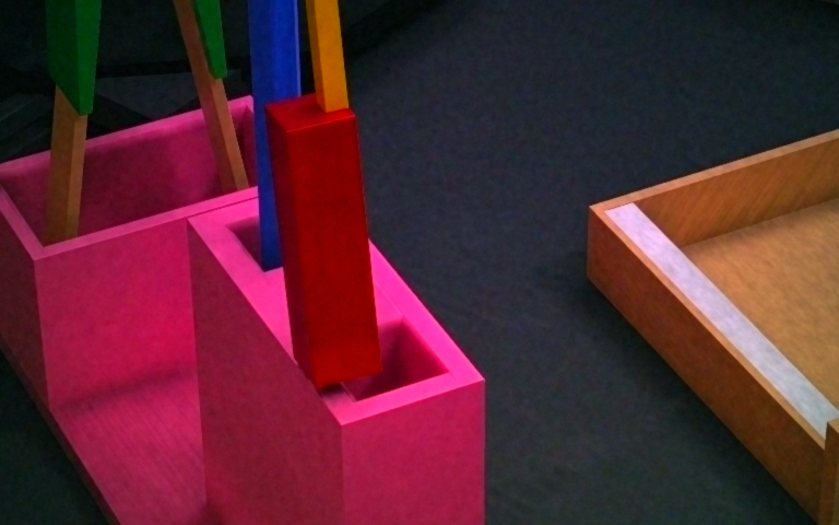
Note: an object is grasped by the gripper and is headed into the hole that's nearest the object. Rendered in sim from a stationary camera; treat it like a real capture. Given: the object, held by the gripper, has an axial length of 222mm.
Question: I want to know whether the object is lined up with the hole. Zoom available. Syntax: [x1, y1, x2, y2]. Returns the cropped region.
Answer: [110, 95, 540, 525]
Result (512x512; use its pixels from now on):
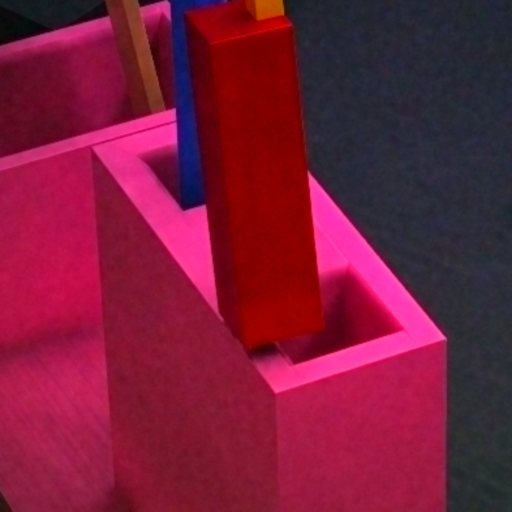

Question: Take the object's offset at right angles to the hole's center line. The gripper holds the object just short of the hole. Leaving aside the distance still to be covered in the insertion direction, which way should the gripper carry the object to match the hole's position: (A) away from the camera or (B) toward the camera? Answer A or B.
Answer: A

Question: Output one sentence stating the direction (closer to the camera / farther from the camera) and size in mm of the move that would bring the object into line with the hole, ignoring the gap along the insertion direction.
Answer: Move it 6 mm farther from the camera.
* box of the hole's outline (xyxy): [239, 262, 401, 364]
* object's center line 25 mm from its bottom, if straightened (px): (267, 209)
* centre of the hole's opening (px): (320, 312)

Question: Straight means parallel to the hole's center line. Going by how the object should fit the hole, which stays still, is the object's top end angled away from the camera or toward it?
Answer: The top end is angled 9 degrees away from the camera.

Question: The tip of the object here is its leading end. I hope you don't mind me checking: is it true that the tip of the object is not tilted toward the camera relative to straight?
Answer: No
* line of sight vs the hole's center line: 52 degrees
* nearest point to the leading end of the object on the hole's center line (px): (319, 299)
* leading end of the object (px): (271, 321)

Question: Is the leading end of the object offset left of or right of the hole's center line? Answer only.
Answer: left

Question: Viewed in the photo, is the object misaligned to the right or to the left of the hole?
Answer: Left
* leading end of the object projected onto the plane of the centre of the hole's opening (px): (271, 335)

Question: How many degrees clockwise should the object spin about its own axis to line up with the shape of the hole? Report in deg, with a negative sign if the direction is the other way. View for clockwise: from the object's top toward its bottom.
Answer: -5

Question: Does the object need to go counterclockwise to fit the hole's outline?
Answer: Yes
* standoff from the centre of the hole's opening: 3 mm
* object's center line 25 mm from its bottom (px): (257, 198)
